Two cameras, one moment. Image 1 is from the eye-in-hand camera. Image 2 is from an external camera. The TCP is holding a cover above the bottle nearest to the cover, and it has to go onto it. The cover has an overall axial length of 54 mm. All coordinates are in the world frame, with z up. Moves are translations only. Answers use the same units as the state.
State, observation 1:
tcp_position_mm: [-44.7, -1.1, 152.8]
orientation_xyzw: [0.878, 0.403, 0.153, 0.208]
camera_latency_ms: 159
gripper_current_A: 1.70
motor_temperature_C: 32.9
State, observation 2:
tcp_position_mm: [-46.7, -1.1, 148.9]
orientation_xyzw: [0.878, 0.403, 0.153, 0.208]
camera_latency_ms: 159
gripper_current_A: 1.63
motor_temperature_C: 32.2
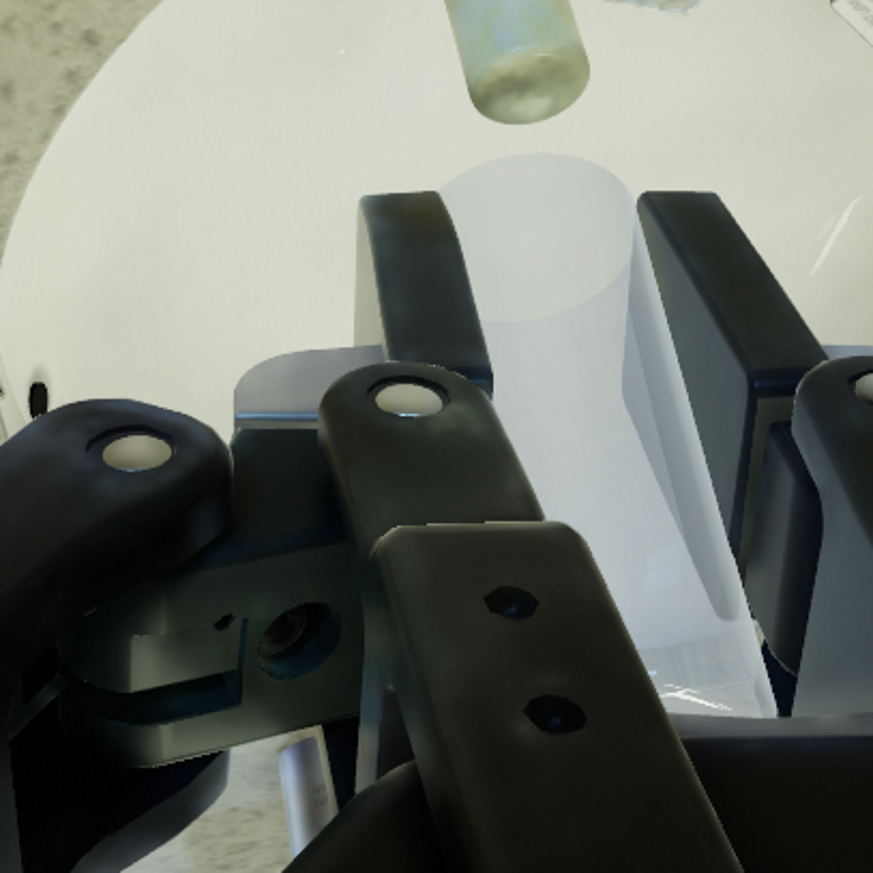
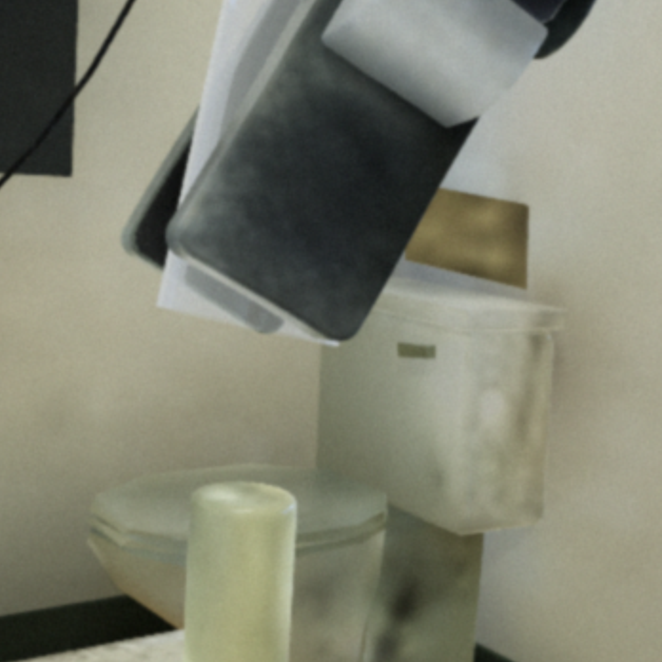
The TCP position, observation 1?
[-44.7, -1.1, 152.8]
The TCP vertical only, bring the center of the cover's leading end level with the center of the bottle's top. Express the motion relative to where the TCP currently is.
[0.0, 0.0, -18.4]
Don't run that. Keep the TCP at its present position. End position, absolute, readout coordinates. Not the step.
[-46.7, -1.1, 148.9]
